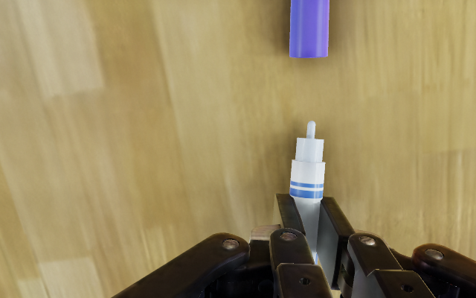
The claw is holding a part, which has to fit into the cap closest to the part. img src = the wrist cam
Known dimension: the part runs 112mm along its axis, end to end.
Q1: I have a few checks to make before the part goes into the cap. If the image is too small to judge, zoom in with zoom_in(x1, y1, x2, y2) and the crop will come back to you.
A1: zoom_in(220, 30, 470, 280)
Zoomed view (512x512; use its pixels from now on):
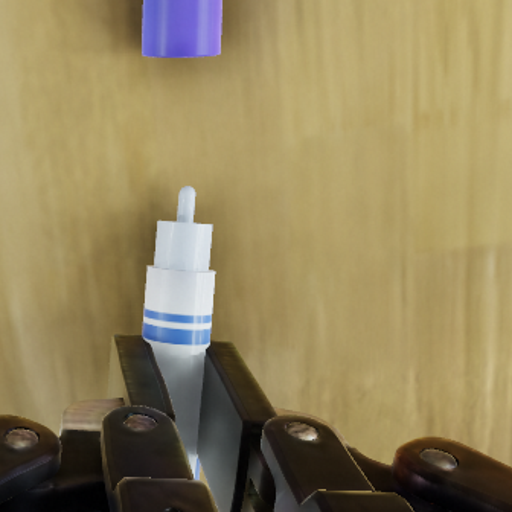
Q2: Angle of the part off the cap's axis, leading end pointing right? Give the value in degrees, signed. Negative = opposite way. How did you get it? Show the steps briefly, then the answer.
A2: Leading end at [188, 185]
30 mm back along its center line: [176, 328]
If it were straight, that would be at [183, 319]
The difference has a component of 7.0 px left
At about 4.72 px/mm, that's 7.0 / 4.72 = 1.5 mm
Its tail end leans asin(1.5 / 30) = 3° that way, so its leading end points right
Final answer: 3
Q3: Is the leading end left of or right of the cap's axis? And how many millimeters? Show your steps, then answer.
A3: Leading end at [188, 185], cap at [180, 54]
Gap along the axis ≈ 26.9 mm
Pushed straight in, it lands at [192, 53]
Its miss has a component of 11.4 px right
Scale that way ≈ 5.17 px/mm
Offset = 11.4 / 5.17 = 2.2 mm
Final answer: Right, 2.2 mm
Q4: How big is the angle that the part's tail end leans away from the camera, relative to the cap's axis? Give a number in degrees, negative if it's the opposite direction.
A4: -15
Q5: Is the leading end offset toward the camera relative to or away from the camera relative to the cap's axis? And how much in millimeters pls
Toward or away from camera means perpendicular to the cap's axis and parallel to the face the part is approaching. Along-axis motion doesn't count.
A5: Hard to tell from this view: probably between 9.0 mm toward and 9.0 mm away. A closer look or another angle would help.
